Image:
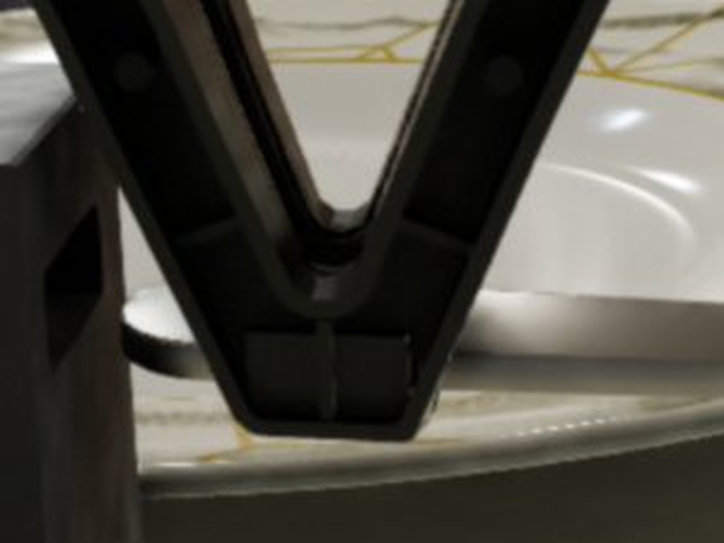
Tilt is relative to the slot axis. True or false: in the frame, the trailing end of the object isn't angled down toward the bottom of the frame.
False
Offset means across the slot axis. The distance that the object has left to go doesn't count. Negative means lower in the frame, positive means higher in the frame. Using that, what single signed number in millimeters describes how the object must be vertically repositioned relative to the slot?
+3.1 mm
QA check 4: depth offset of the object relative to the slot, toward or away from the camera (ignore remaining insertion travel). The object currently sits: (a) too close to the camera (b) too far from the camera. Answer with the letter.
b
